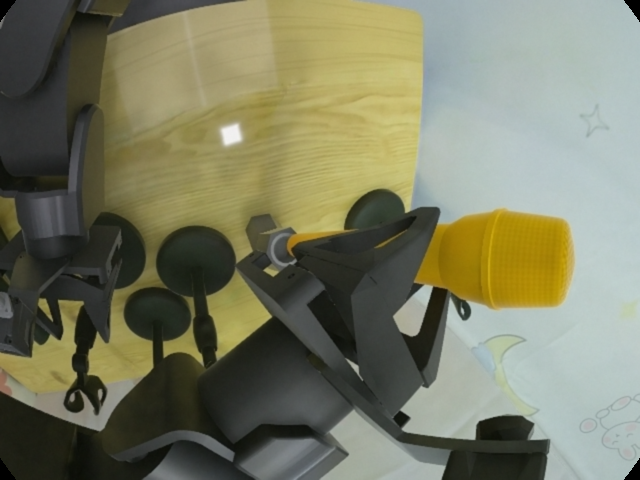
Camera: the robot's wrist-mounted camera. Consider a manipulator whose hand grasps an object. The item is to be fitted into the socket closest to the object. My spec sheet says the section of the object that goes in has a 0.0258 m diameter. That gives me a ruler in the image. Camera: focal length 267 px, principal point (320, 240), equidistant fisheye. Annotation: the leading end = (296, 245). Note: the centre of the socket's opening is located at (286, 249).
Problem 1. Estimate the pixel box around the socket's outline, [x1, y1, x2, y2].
[273, 236, 298, 263]
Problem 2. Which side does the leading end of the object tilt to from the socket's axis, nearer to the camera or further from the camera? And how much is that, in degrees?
0 degrees
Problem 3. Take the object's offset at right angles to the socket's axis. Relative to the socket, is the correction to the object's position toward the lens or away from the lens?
Toward the lens
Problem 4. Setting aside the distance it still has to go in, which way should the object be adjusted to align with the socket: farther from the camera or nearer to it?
Nearer
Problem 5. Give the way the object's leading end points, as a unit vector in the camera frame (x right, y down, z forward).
[-0.53, -0.02, 0.85]
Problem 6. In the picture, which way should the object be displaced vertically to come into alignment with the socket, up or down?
Down
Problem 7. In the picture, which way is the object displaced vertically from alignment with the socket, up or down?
Up
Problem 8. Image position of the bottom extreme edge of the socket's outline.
(285, 263)
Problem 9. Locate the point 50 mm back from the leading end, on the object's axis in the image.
(323, 247)
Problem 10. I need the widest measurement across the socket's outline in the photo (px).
27 px
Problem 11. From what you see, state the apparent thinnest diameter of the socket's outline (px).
25 px
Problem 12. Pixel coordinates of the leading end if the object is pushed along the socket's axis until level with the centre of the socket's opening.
(292, 245)
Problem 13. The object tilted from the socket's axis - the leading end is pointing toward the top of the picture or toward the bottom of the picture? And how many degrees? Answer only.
0 degrees
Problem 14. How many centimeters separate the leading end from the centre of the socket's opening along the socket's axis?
Unclear from this far: probably 0 to 2.9 cm. A closer look would settle it.
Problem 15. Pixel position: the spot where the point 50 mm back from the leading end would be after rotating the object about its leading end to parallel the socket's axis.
(322, 247)
